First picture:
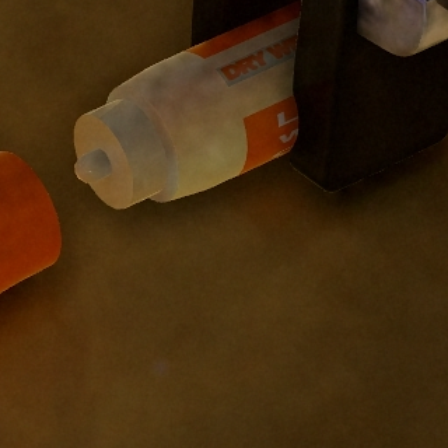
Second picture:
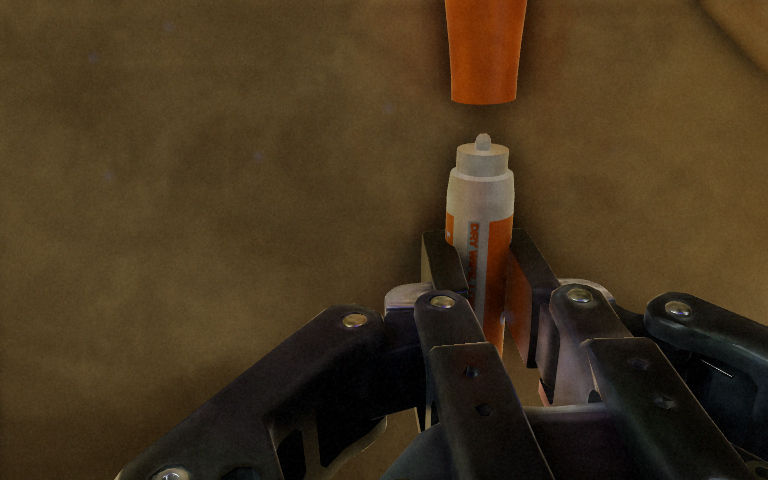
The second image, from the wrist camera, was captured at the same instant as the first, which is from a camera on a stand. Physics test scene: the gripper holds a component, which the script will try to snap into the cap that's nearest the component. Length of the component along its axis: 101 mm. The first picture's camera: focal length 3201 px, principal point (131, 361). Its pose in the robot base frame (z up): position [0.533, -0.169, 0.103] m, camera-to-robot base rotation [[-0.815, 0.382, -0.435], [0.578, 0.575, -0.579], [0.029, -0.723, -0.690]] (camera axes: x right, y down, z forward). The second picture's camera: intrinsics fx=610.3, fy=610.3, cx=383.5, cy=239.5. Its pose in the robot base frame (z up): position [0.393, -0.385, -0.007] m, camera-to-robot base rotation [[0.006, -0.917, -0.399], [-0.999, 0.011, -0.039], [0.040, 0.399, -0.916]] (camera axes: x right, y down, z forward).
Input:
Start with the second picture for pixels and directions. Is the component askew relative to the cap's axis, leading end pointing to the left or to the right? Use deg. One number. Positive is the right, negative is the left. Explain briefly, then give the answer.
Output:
Leading end at (483, 133)
30 mm back along its center line: (477, 245)
If it were straight, that would be at (480, 244)
The difference has a component of 3.5 px to the left
At about 3.82 px/mm, that's 3.5 / 3.82 = 0.9 mm
Its back end leans asin(0.9 / 30) = 2° that way, so its leading end points to the right
So: 2
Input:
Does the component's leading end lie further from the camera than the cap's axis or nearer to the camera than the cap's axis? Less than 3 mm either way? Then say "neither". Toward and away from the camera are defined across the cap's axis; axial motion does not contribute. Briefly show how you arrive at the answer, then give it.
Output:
The second picture: leading end at (483, 133), cap at (483, 98)
The first picture: leading end at (77, 173), cap at (23, 209)
Let g be the gap along the axis, d the offset away from the second picture's camera, and s the offset to the right in the second picture
s ≈ 0.3 mm
In the second picture it looks 8.4 mm out along the axis: 0.98 g - 0.19 d = 8.4
In the first picture it looks -1.1 mm across the axis (down is positive): 0.52 d - 0.85 s = -1.1
Solving: g = 8.3 mm, d = -1.6 mm
So: neither
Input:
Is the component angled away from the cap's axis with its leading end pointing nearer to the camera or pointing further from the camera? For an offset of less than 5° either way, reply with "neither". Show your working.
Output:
Leading end at (483, 133)
30 mm back along its center line: (477, 245)
If it were straight, that would be at (480, 244)
The difference has a component of 0.7 px nearer to the camera
At about 1.56 px/mm, that's 0.7 / 1.56 = 0.4 mm
Its back end leans asin(0.4 / 30) = 1° that way, so its leading end points further from the camera
So: neither
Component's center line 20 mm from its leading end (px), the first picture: (206, 115)
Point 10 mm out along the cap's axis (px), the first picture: (88, 178)
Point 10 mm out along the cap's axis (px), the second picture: (482, 138)
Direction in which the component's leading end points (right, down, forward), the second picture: [-0.01, -0.92, -0.40]
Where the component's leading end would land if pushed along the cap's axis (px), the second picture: (484, 99)
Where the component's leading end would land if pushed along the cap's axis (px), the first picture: (23, 199)
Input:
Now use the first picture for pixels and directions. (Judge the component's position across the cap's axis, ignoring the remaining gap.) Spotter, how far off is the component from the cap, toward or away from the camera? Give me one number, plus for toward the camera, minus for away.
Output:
+1.2 mm
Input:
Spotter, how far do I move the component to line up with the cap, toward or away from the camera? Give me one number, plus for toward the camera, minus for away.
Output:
-1.2 mm
